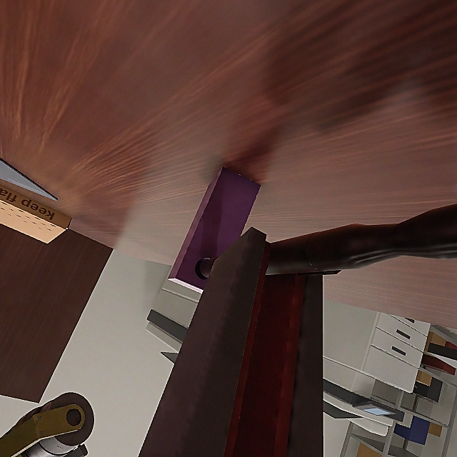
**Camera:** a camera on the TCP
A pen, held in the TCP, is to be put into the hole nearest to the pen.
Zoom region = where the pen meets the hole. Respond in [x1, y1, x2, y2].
[140, 210, 240, 310]
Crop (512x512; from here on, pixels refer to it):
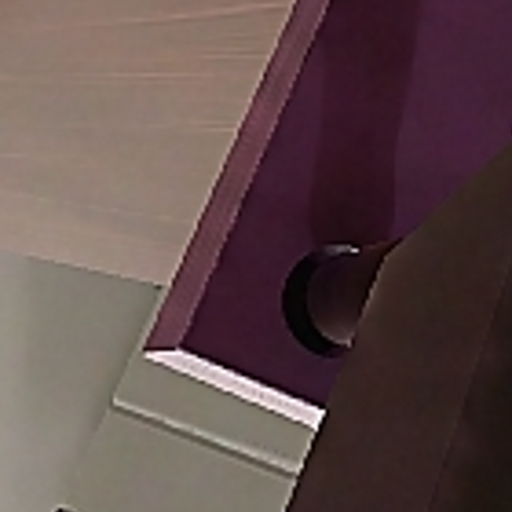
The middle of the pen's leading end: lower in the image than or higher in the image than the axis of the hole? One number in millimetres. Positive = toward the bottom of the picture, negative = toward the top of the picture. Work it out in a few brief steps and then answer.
Leading end at (348, 298), hole at (338, 301)
Gap along the axis ≈ 3.5 mm
Pushed straight in, it lands at (340, 300)
Its miss has a component of 1.5 px toward the top of the picture
Scale that way ≈ 11.27 px/mm
Offset = 1.5 / 11.27 = 0.1 mm
Answer: -0.1
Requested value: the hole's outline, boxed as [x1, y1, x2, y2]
[282, 245, 393, 358]
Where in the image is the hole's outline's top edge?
(338, 245)
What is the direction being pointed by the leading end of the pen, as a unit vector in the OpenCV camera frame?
[-0.34, 0.15, 0.93]
